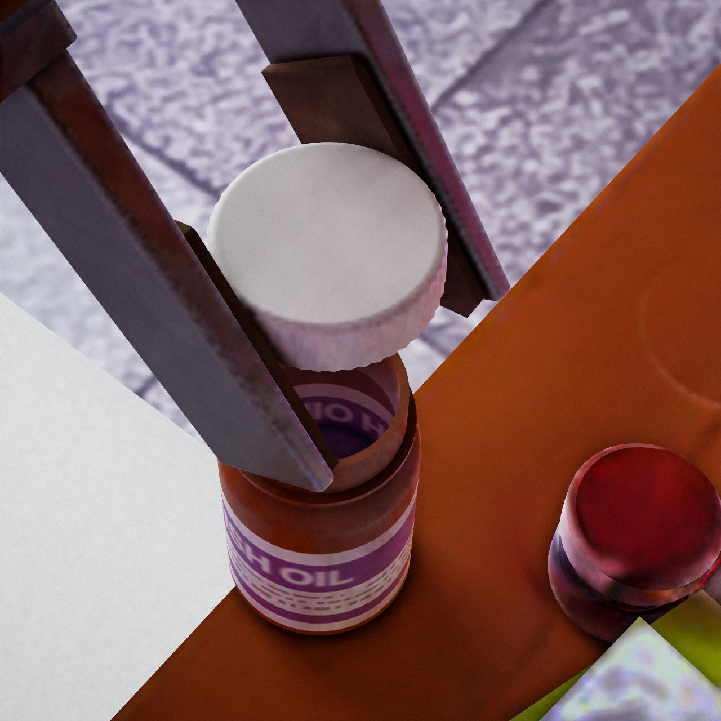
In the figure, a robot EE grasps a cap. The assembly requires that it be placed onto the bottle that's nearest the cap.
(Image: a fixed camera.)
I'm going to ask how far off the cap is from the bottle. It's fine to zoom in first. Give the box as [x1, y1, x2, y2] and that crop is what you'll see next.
[60, 50, 510, 500]
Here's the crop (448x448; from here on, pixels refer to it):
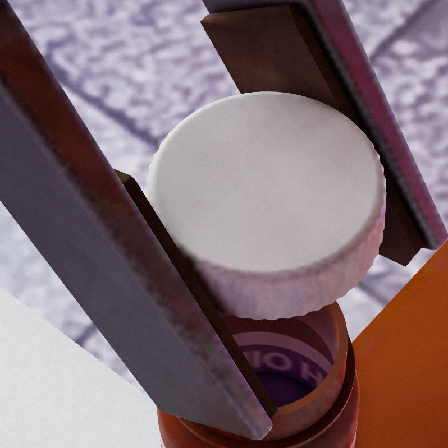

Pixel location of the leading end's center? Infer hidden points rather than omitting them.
(267, 221)

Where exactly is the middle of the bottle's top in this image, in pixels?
(257, 337)

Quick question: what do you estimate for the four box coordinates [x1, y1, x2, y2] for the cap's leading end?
[149, 130, 383, 320]

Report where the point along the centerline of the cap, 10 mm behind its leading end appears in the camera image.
(265, 183)

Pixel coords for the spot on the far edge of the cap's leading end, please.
(266, 130)

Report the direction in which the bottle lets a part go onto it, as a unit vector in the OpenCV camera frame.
[-0.02, 0.51, 0.86]

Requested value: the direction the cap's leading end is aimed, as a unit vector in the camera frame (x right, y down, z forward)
[0.00, 0.54, 0.84]

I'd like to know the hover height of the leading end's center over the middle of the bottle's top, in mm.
30.5 mm

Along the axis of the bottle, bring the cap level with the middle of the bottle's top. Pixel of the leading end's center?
(266, 320)

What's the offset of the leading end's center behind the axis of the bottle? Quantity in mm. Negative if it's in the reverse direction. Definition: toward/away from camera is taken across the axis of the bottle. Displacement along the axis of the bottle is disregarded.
+3.4

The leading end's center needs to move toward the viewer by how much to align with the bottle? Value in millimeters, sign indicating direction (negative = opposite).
+3.4

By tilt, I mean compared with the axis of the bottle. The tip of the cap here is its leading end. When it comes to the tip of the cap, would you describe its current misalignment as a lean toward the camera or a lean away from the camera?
Toward

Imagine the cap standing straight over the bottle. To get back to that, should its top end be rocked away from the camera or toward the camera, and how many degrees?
Toward the camera, 2 degrees.

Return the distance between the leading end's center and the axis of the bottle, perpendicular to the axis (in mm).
3.7 mm
